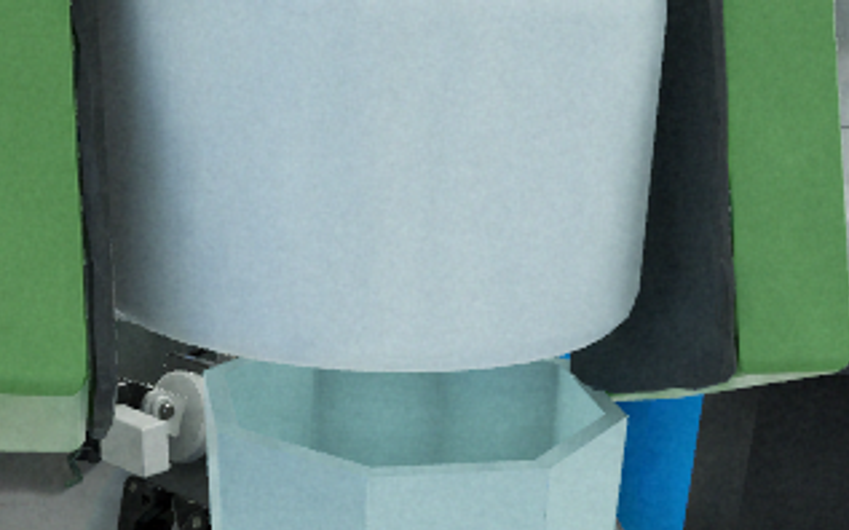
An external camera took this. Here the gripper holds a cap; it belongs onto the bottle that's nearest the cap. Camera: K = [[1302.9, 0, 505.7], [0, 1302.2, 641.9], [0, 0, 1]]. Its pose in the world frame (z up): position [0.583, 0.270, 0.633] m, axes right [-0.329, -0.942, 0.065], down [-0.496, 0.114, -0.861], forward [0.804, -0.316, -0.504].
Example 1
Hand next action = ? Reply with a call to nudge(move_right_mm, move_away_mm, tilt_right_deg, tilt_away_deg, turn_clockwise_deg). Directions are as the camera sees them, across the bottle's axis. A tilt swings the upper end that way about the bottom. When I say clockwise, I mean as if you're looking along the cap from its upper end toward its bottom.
nudge(3.1, 0.6, -1, 0, 0)

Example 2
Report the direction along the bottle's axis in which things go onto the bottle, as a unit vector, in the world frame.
[0.00, 0.00, -1.00]

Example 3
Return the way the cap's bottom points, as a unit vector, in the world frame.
[0.00, 0.01, -1.00]

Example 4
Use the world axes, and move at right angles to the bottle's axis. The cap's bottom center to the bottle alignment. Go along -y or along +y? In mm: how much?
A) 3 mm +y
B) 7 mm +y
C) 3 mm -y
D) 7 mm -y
C
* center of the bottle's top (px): (412, 392)
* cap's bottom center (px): (368, 293)
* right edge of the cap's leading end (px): (629, 307)
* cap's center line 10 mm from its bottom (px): (371, 131)
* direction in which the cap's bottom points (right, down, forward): [-0.07, 0.86, 0.51]
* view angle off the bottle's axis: 70 deg
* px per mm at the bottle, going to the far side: 5.0
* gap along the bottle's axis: 7 mm
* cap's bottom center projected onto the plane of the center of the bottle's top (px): (366, 393)
